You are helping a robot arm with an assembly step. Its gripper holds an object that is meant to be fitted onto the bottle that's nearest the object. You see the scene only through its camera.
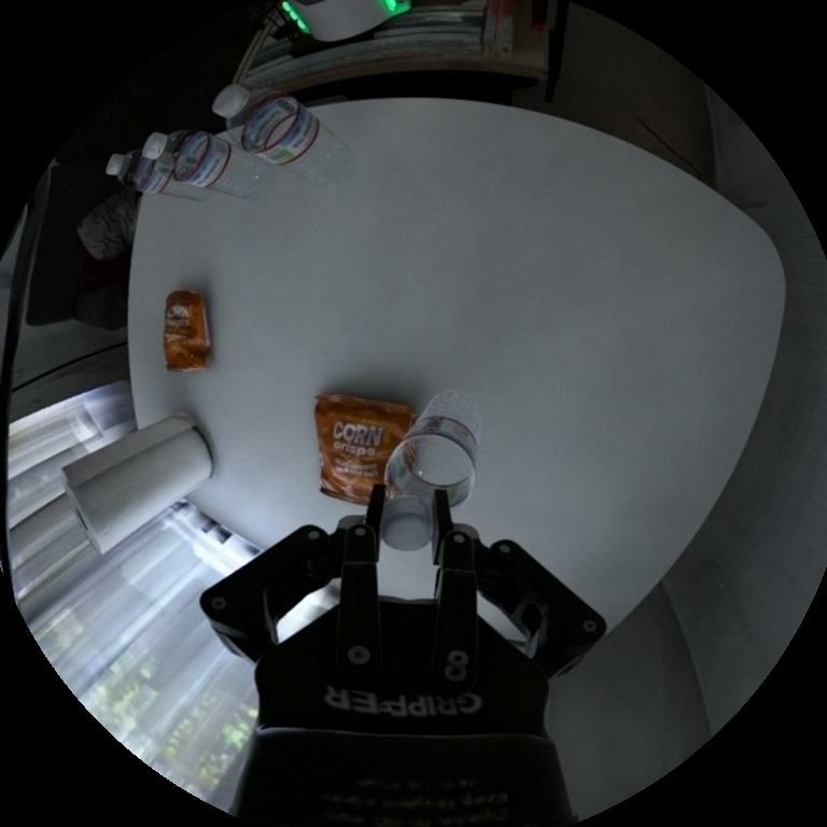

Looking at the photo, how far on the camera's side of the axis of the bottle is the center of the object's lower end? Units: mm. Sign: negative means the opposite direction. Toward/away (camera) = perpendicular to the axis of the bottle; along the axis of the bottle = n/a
10.2

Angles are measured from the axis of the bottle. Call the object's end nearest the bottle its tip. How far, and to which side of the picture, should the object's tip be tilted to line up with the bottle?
15° to the right

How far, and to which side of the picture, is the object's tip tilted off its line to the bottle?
15° to the left

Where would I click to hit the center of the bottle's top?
[417, 507]

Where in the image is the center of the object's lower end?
[406, 516]

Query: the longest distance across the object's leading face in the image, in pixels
53 px

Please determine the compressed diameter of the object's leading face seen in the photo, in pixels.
41 px

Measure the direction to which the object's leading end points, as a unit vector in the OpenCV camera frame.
[-0.02, -0.33, 0.94]

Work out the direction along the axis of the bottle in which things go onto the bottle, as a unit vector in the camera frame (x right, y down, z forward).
[0.25, -0.31, 0.92]

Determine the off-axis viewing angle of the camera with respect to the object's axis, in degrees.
38°

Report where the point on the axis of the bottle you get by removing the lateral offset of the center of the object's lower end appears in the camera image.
[407, 531]

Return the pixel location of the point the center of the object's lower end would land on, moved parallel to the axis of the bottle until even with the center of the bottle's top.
[417, 493]

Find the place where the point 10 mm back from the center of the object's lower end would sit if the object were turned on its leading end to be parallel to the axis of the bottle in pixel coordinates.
[401, 527]
